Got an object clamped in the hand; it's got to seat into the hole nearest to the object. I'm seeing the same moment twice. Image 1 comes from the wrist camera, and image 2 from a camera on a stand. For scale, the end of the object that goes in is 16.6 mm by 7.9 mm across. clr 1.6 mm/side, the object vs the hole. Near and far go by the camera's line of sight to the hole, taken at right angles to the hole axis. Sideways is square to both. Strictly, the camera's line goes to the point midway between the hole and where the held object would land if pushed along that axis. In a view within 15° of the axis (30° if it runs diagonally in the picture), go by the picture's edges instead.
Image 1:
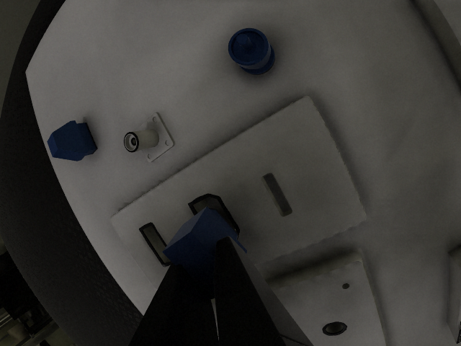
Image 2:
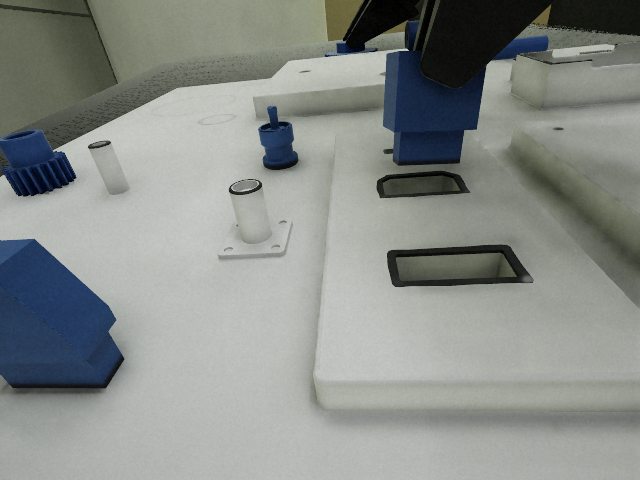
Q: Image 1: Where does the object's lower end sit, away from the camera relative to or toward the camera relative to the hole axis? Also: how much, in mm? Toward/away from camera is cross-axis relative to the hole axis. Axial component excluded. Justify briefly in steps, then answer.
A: Image 1: leading end at (219,226), hole at (215,220)
Image 2: leading end at (424,161), hole at (419,183)
Let g be the gap along the axis, d the offset away from image 1's camera, and s the offset to the right in image 1
s ≈ 2.7 mm
In image 1 it looks 0.7 mm out along the axis: 0.56 g + 0.83 d - 0.02 s = 0.7
In image 2 it looks 6.0 mm out along the axis: 0.91 g - 0.35 d + 0.23 s = 6.0
Solving: g = 5.0 mm, d = -2.4 mm
=> Toward, 2.4 mm
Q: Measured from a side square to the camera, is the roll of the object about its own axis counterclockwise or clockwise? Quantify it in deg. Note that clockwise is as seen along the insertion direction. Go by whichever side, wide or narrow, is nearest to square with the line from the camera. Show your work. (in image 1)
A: Across its leading end, its midline runs from (205,210) to (233,241)
Square to the camera, that would run from (199,218) to (239,234)
So it's rolled about 29° clockwise
=> Clockwise, 29 degrees
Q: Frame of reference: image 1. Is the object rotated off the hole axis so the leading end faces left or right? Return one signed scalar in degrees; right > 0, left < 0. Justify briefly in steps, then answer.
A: Leading end at (219,226)
20 mm back along its center line: (207,256)
If it were straight, that would be at (197,255)
The difference has a component of 8.2 px right
At about 3.29 px/mm, that's 8.2 / 3.29 = 2.5 mm
Its back end leans asin(2.5 / 20) = 7° that way, so its leading end points left
=> -7
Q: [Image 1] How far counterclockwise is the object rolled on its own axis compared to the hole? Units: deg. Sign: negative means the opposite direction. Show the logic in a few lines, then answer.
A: Across its leading end, its midline runs from (205,210) to (233,241)
Matched to the hole, that would run from (207,208) to (230,243)
So it's rolled about 9° counterclockwise
=> +9
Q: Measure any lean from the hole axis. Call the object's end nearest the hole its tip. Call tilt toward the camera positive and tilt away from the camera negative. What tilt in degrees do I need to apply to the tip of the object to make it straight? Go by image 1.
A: +6°
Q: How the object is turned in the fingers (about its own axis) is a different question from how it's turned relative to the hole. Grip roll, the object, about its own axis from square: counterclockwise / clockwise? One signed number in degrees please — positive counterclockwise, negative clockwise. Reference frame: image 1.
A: +9
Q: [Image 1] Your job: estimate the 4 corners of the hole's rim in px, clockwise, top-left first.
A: (191,205), (214,193), (239,235), (216,244)
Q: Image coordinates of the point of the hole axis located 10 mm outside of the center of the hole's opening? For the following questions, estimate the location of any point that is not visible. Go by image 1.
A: (205,232)
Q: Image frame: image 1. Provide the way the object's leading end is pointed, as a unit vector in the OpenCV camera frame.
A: [0.14, -0.23, 0.96]
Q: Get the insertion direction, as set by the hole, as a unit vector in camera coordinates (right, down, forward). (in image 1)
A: [0.30, -0.24, 0.92]
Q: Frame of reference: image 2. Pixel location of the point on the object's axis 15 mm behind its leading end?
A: (429,102)
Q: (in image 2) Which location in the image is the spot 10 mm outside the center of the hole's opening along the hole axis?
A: (421,147)
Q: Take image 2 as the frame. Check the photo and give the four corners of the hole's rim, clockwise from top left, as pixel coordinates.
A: (381,177), (451,172), (462,190), (384,195)
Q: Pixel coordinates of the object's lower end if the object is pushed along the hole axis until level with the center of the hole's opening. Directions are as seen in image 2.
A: (423,178)
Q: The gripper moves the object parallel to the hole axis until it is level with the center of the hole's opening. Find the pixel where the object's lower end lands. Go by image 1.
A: (223,221)
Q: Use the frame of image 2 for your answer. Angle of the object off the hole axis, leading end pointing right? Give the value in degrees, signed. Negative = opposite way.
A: -3
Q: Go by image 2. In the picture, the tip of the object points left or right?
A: left
